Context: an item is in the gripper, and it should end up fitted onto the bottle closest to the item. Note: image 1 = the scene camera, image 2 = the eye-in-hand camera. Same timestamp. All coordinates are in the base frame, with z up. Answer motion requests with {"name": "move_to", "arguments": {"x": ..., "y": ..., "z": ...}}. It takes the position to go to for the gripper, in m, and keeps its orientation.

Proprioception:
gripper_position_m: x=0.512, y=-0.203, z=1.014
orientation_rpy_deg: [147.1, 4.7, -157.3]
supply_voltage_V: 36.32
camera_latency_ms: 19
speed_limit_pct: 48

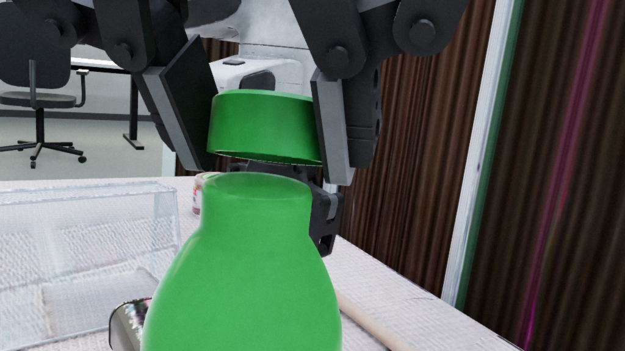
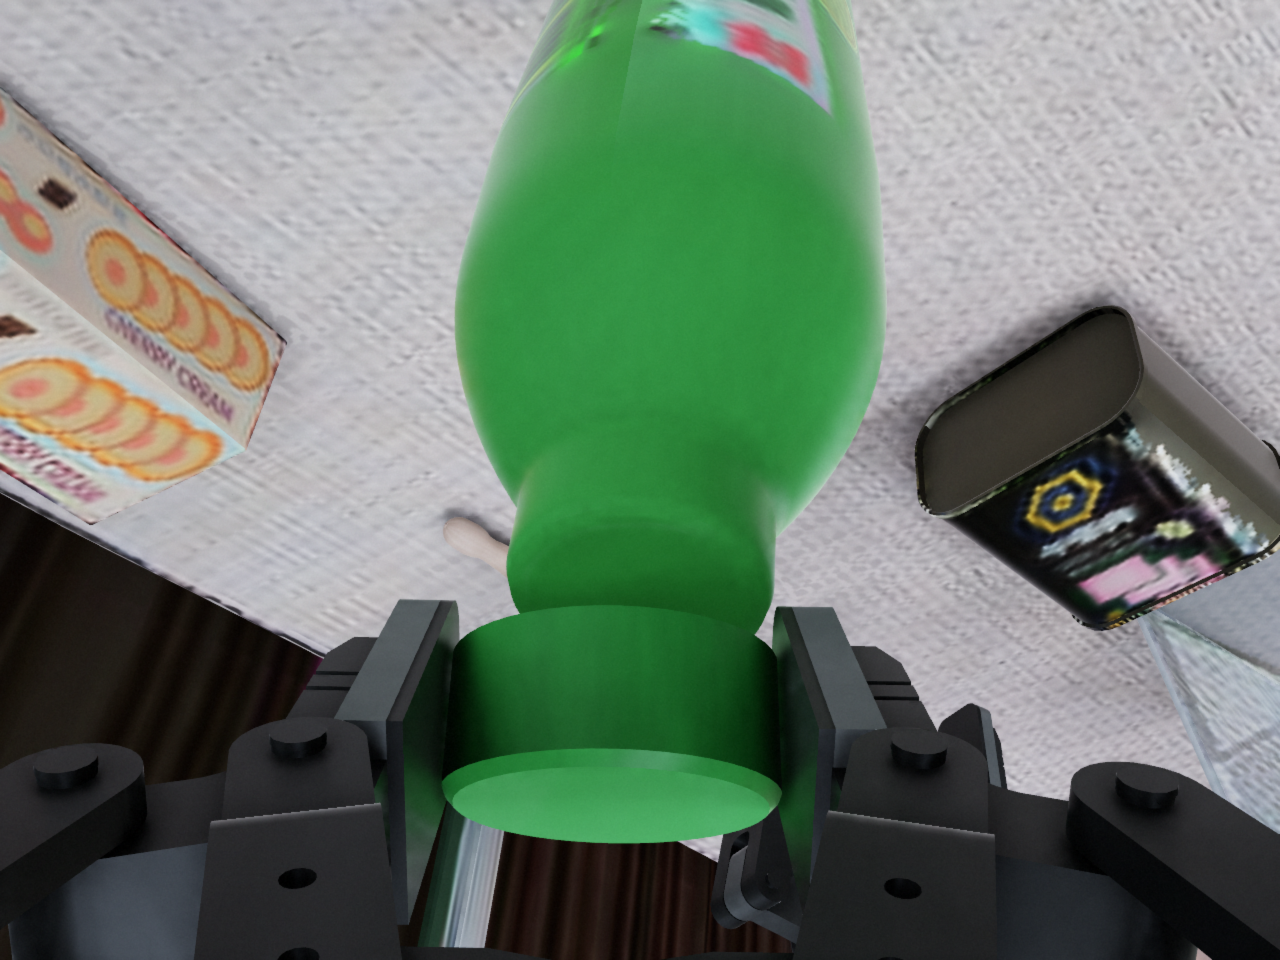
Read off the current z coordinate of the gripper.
1.014 m
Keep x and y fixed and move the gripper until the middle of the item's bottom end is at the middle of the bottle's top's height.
{"name": "move_to", "arguments": {"x": 0.512, "y": -0.203, "z": 1.006}}
